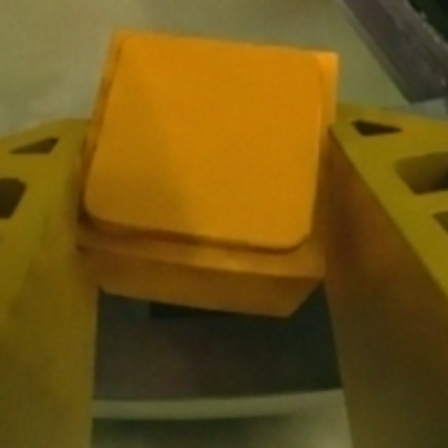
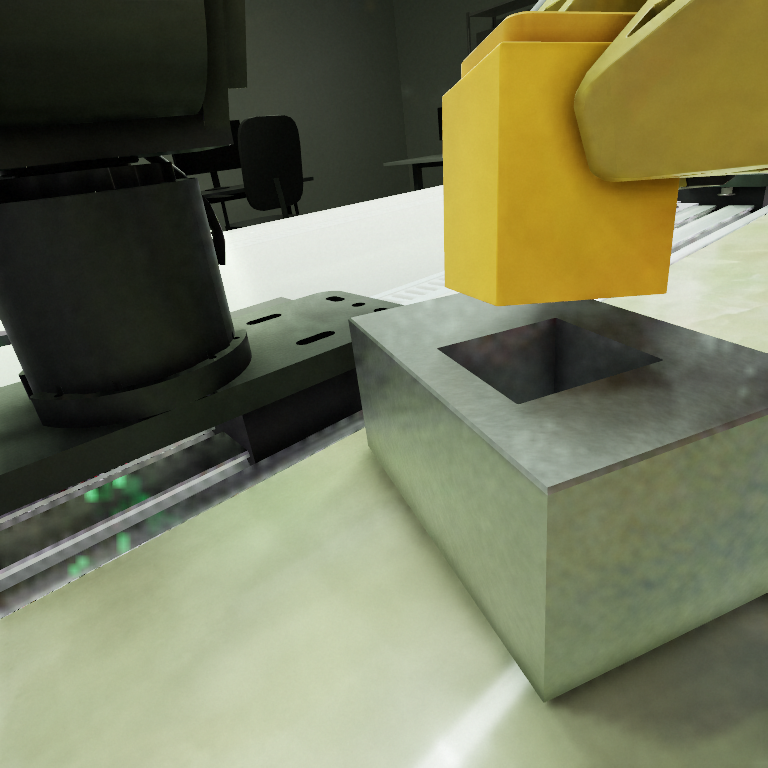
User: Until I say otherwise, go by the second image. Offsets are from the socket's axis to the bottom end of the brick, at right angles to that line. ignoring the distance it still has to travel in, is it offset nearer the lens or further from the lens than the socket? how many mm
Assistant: further from the lens, 2 mm
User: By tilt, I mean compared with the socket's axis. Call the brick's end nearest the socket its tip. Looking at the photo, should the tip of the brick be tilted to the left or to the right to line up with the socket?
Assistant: To the right.
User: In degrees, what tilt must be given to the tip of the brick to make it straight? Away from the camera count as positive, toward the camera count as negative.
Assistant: +9°
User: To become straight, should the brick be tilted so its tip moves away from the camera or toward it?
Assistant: It should be tilted so its tip moves away from the camera.
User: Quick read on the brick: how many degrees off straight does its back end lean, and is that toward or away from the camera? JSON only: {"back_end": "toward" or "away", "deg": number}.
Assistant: {"back_end": "away", "deg": 9}
